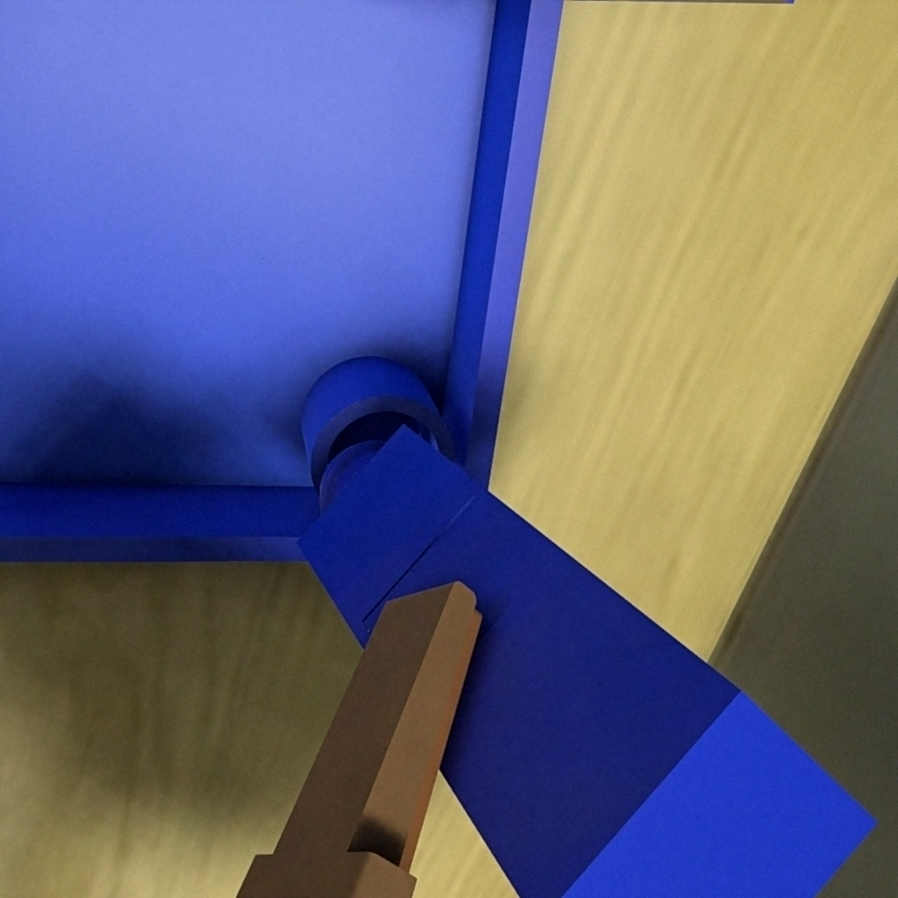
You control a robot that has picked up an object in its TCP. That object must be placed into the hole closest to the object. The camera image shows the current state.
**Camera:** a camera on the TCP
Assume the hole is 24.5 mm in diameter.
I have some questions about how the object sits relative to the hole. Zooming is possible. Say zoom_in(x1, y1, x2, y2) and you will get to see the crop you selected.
zoom_in(130, 320, 600, 790)
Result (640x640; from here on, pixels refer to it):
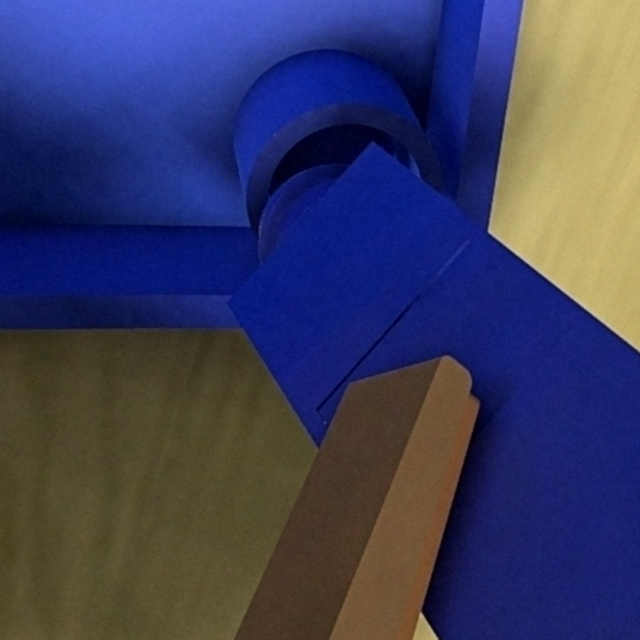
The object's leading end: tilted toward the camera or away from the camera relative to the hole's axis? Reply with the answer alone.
Away
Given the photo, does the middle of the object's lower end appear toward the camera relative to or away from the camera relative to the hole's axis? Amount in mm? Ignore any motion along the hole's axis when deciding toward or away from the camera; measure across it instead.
Away, 2 mm
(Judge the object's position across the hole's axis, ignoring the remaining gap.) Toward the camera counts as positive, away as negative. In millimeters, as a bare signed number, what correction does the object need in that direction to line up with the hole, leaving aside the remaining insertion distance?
2
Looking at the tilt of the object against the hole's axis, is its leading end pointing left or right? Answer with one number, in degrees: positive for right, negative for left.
-10.9
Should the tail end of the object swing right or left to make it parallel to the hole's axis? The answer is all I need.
Left
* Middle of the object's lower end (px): (321, 226)
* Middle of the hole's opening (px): (345, 195)
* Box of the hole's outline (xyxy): [269, 124, 420, 263]
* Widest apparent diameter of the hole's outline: 154 px
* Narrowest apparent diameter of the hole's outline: 135 px
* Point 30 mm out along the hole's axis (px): (378, 287)
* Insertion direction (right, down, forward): [-0.21, -0.41, 0.89]
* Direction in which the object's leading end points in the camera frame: [-0.37, -0.28, 0.89]
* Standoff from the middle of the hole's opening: 4 mm
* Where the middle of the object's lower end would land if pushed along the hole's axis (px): (317, 215)
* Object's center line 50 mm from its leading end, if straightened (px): (376, 407)
